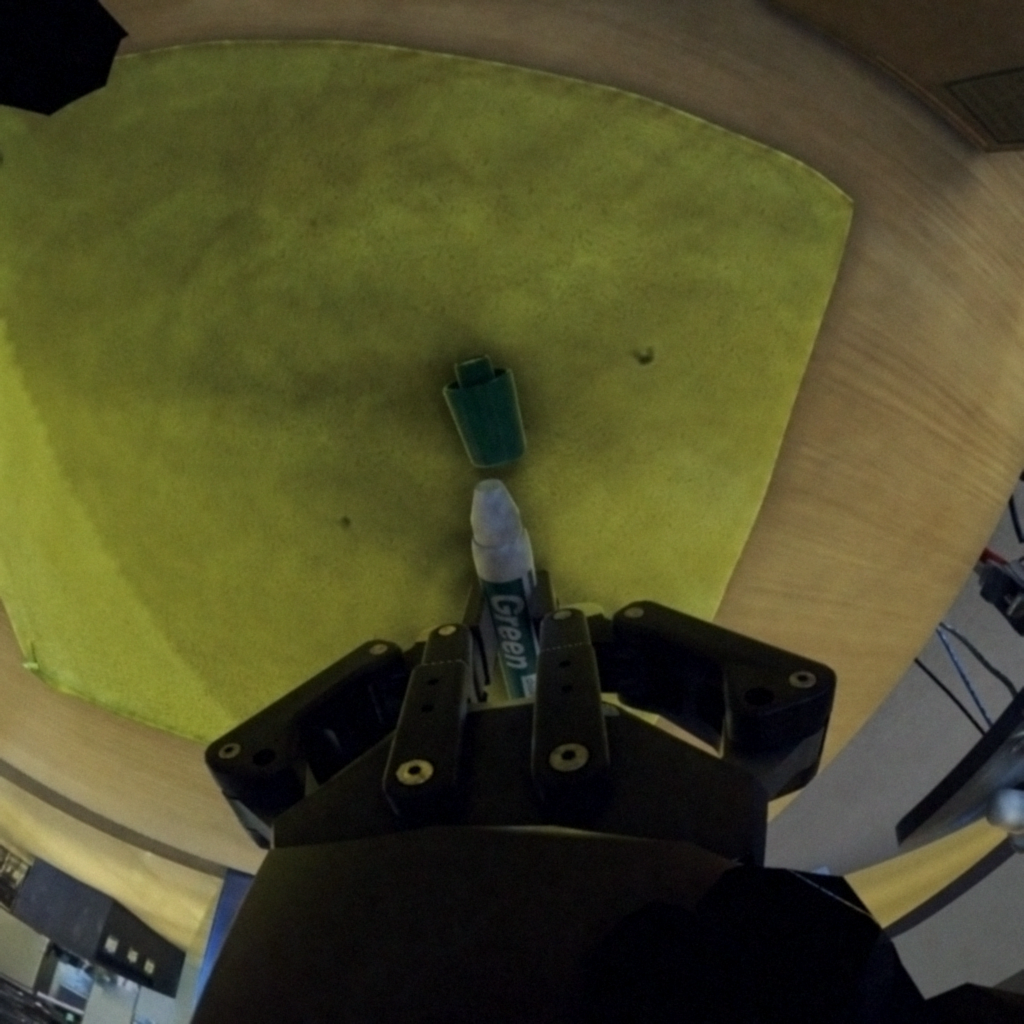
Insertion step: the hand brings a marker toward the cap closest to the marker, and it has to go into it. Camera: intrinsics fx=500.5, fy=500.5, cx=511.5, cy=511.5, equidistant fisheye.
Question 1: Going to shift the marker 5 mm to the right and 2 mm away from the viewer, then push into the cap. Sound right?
Not yet. Swing the marker's rear end 5 degrees to the right, pivoting on its leading end. Then make that move, and slide it straight in.
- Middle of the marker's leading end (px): [488, 485]
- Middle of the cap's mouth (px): [499, 455]
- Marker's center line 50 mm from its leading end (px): [516, 618]
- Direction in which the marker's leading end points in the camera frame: [-0.16, -0.86, -0.48]
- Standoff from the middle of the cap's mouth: 7 mm
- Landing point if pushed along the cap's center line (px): [481, 462]
